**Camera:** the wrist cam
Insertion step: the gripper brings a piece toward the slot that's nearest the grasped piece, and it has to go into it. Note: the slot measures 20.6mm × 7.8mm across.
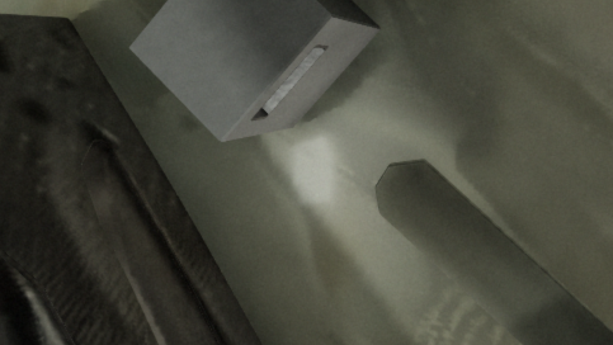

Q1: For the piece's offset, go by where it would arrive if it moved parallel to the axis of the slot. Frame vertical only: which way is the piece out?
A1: Toward the top

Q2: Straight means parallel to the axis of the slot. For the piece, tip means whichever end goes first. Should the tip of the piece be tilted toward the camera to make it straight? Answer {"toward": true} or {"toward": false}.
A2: {"toward": false}

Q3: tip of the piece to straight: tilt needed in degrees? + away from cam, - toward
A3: +8°

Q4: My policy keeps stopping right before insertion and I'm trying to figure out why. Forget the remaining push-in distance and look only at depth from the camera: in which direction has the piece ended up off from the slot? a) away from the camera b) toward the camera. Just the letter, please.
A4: b

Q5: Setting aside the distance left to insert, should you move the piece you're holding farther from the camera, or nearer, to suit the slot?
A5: Farther

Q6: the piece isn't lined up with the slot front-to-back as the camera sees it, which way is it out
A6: forward, toward the camera
